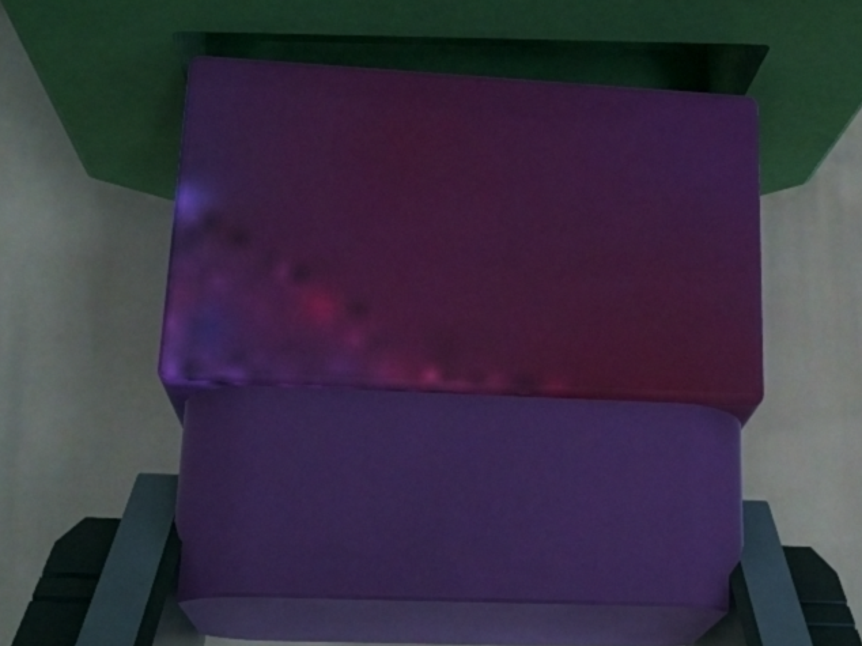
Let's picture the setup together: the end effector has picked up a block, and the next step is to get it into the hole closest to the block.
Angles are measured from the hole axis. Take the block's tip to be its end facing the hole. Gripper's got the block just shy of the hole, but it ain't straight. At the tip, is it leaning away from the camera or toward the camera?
Away
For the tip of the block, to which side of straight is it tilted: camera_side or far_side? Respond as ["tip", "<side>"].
["tip", "far_side"]
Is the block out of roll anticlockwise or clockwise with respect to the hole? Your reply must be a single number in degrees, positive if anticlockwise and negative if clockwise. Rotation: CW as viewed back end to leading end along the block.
1
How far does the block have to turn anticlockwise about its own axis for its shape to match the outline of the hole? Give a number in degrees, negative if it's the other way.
-1
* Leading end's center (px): (474, 135)
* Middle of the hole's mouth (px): (472, 100)
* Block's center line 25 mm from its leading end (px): (468, 335)
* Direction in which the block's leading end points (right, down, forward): [0.00, -0.95, 0.31]
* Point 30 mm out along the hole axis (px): (478, 345)
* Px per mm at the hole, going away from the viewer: 3.4
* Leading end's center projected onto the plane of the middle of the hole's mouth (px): (474, 101)
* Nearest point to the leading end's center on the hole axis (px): (473, 135)
